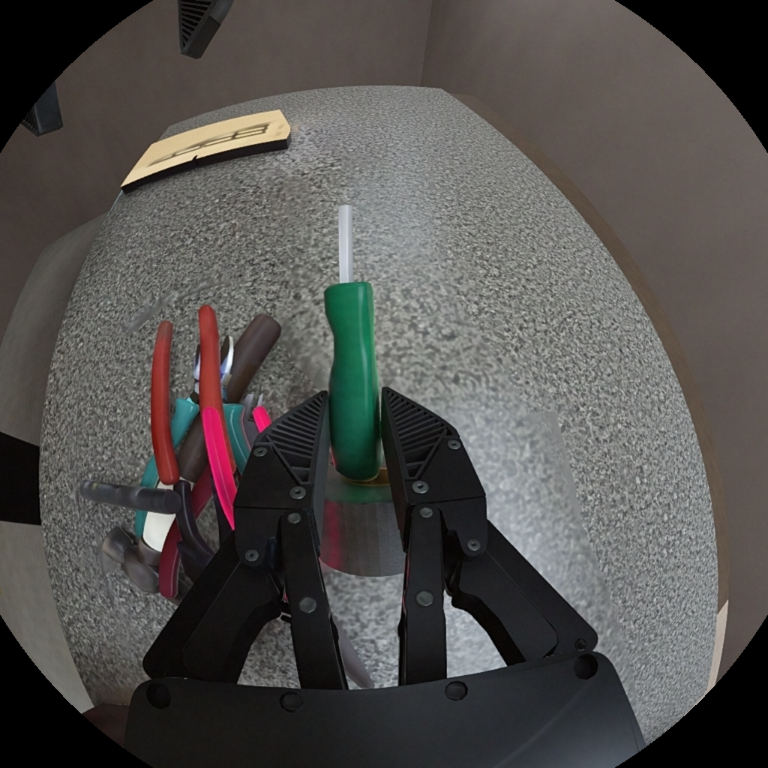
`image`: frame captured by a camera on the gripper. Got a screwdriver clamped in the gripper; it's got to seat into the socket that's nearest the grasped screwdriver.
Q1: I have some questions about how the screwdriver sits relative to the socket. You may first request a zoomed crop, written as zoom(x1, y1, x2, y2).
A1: zoom(240, 290, 480, 530)
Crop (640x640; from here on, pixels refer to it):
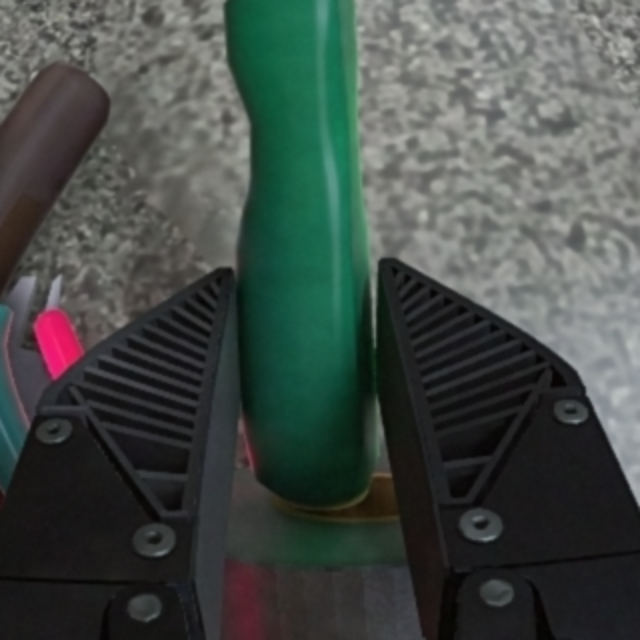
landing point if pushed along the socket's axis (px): (324, 505)
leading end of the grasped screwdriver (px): (323, 496)
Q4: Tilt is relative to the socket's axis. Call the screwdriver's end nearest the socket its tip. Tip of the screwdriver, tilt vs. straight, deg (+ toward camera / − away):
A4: -13°
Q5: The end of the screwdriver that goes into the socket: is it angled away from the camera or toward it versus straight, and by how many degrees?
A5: Away from the camera, 13°
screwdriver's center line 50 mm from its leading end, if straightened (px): (306, 237)
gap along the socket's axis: 1.8 mm
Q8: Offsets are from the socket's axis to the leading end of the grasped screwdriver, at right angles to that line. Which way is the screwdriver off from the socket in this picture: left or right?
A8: left
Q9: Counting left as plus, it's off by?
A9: 7.1 mm
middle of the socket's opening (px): (359, 495)
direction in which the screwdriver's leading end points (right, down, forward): [0.04, 0.97, 0.25]
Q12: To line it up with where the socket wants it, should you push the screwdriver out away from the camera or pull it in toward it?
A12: Push out
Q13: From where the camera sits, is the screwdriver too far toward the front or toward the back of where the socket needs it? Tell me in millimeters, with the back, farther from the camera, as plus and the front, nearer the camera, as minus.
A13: -4.4 mm
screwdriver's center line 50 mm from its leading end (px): (305, 245)
